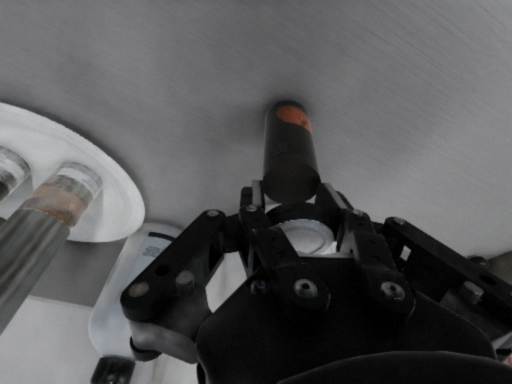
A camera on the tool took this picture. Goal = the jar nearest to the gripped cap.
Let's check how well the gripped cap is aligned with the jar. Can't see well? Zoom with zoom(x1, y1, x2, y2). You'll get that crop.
zoom(210, 140, 340, 270)
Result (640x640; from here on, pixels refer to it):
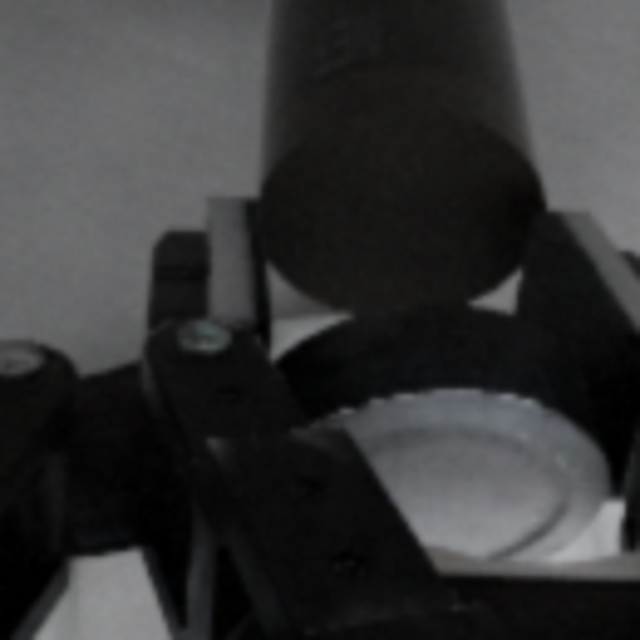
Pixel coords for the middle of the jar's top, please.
(398,222)
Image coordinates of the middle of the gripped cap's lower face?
(413,414)
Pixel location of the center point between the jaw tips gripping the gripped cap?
(384,262)
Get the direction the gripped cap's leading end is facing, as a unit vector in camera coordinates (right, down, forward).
[-0.02, -0.73, 0.68]
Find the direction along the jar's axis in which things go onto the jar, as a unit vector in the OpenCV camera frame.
[0.05, -0.72, 0.69]
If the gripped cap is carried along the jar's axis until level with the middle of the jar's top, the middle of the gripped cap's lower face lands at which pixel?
(401,220)
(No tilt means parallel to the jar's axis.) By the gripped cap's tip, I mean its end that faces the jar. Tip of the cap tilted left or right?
Left
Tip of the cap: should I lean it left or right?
Right.
